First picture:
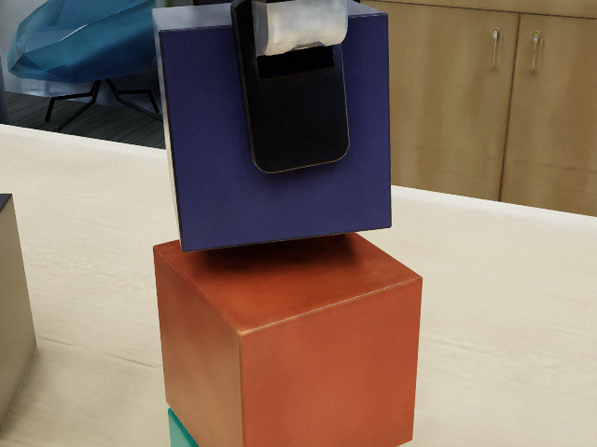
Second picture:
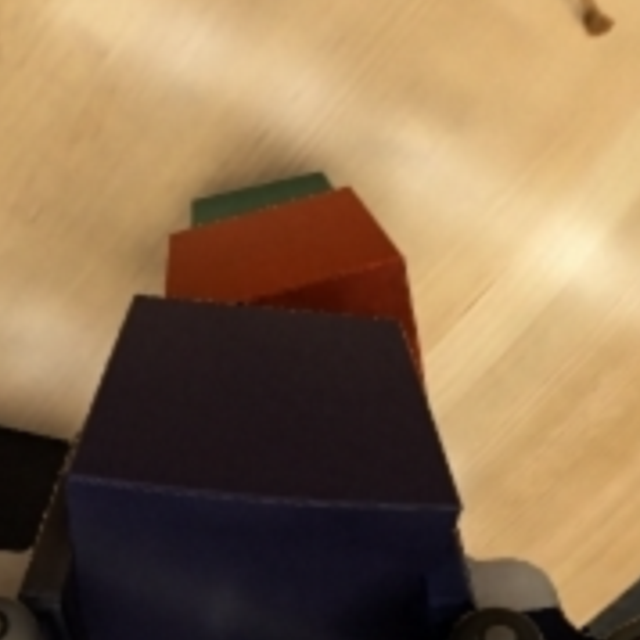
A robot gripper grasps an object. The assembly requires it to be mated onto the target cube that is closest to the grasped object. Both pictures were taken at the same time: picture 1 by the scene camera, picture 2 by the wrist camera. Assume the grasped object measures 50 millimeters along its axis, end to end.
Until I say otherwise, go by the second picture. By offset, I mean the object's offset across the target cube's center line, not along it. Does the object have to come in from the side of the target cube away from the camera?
No

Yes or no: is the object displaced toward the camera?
Yes

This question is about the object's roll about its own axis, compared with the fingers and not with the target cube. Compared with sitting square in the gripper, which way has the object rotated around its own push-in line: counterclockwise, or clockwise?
It has rotated clockwise, by 5.8 degrees.

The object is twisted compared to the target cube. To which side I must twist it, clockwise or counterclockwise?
Counterclockwise

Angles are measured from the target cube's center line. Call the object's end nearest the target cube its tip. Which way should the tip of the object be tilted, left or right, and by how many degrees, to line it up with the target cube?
Left, 6.3 degrees

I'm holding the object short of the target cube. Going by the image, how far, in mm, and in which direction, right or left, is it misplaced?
12 mm, left

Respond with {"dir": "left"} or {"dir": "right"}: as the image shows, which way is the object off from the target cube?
{"dir": "left"}
